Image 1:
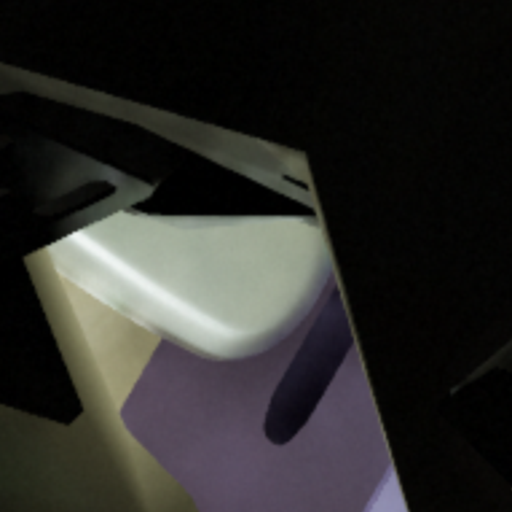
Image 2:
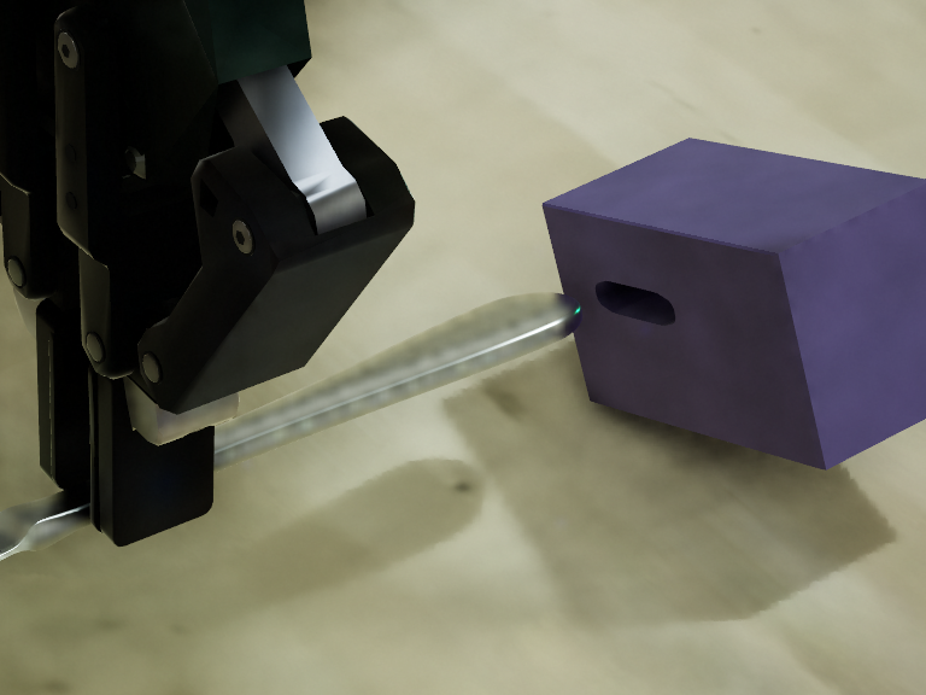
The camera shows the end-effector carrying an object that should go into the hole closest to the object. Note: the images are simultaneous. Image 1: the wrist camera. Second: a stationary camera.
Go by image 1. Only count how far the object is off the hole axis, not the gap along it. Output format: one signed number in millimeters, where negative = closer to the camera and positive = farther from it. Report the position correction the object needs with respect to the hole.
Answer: 4.1
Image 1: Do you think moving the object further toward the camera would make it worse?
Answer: Yes
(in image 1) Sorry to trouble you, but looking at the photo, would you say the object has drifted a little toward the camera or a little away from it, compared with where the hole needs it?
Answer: toward
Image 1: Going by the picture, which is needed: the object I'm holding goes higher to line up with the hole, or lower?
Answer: lower
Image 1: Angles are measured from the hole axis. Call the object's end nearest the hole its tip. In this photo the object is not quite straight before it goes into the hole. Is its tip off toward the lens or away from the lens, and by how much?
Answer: Away from the lens, 2°
